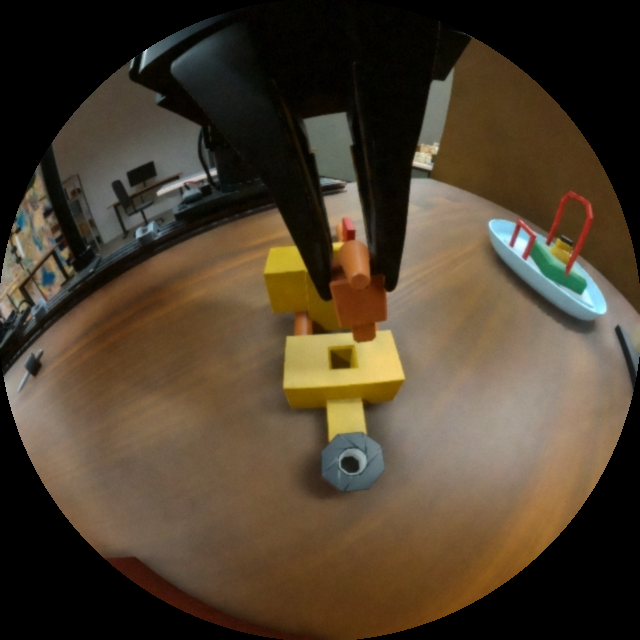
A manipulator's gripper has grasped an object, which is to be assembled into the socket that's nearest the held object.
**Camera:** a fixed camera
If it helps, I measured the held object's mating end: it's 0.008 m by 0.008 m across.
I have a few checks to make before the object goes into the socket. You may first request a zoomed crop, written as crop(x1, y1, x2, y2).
crop(280, 260, 430, 410)
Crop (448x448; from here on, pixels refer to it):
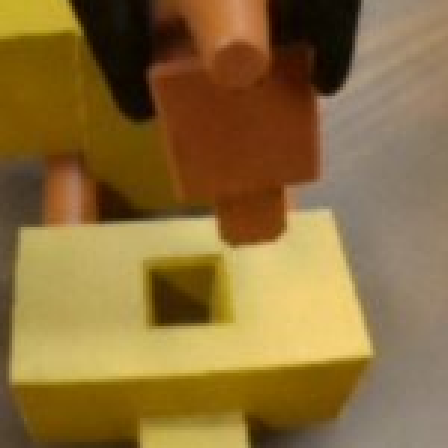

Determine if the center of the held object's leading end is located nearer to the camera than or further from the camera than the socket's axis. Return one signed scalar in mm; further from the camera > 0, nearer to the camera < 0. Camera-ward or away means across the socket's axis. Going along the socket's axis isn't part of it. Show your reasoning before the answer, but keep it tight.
Leading end at (251, 228), socket at (187, 290)
Gap along the axis ≈ 6.4 mm
Pushed straight in, it lands at (246, 259)
Its miss has a component of 37.7 px further from the camera
Scale that way ≈ 6.3 px/mm
Offset = 37.7 / 6.3 = 6.0 mm
Final answer: +6.0

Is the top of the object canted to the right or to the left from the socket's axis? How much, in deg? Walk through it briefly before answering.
Leading end at (251, 228)
30 mm back along its center line: (222, 15)
If it were straight, that would be at (284, 21)
The difference has a component of 61.8 px to the left
At about 10.62 px/mm, that's 61.8 / 10.62 = 5.8 mm
Its top leans asin(5.8 / 30) = 11° that way, so its leading end points to the right
Final answer: left, 11°

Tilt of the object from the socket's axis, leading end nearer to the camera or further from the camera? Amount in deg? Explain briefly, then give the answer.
If it were straight, the object would be seen about 40° from end-on
It's seen about 42° from end-on
Its top leans 42 - 40 = 2° further from the camera, so its leading end points nearer to the camera
Final answer: nearer, 2°

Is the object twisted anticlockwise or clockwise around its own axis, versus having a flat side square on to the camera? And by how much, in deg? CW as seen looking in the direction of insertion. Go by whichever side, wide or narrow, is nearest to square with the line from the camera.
anticlockwise, 1°

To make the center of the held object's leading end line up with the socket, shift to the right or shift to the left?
left

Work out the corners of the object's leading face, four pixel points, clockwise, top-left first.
(222, 212), (275, 205), (282, 245), (226, 253)

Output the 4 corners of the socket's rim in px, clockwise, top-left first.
(146, 261), (219, 257), (230, 319), (151, 325)

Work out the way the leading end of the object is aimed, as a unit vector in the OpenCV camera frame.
[0.22, 0.72, 0.66]

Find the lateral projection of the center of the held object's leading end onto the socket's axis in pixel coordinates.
(189, 259)

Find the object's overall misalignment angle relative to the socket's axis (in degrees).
11°
